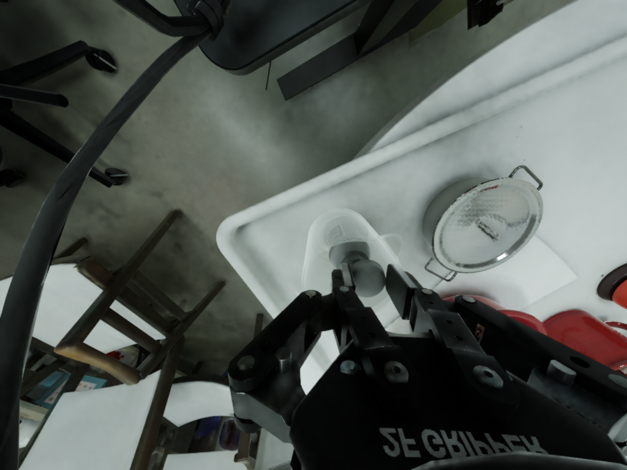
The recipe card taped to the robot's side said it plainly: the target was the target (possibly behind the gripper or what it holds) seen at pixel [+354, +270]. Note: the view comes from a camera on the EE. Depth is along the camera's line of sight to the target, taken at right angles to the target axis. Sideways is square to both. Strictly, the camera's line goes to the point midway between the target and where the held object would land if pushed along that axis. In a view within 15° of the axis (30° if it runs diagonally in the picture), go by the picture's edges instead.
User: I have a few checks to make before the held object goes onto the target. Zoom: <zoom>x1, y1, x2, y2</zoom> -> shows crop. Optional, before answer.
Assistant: <zoom>320, 210, 420, 310</zoom>
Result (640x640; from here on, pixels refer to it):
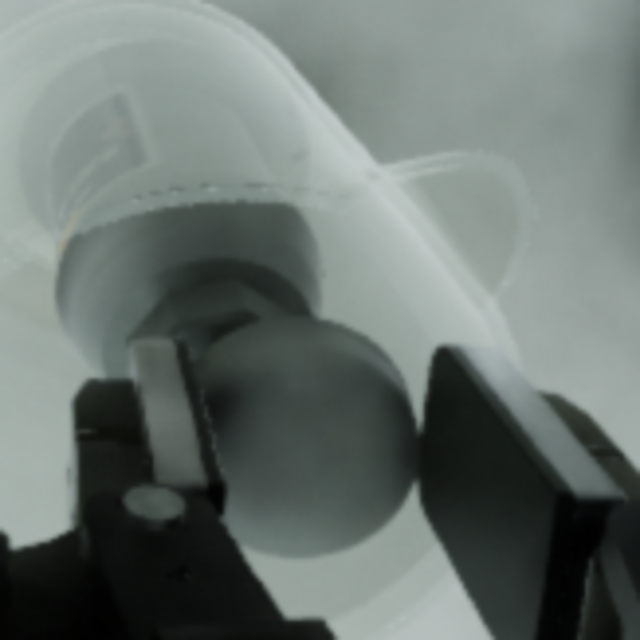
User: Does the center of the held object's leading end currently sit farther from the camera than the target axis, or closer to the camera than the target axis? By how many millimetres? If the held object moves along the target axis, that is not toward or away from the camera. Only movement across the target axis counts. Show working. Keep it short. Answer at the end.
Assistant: Leading end at (289,426), target at (220,383)
Gap along the axis ≈ 14.7 mm
Pushed straight on, it lands at (262,357)
Its miss has a component of 12.2 px closer to the camera
Scale that way ≈ 5.97 px/mm
Offset = 12.2 / 5.97 = 2.0 mm
So: closer, 2.0 mm
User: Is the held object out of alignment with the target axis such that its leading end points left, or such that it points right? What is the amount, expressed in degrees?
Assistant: 0 deg
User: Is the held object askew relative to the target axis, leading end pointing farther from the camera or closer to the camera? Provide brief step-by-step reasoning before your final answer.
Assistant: If it were straight, the held object would be seen about 41° from end-on
It's seen about 30° from end-on
Its tail end leans 41 - 30 = 11° closer to the camera, so its leading end points farther from the camera
So: farther
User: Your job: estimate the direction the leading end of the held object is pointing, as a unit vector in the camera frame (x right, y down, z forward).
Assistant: [0.04, -0.30, 0.95]
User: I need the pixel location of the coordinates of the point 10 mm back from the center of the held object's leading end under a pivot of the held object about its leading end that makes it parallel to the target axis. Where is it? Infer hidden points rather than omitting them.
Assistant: (310,480)
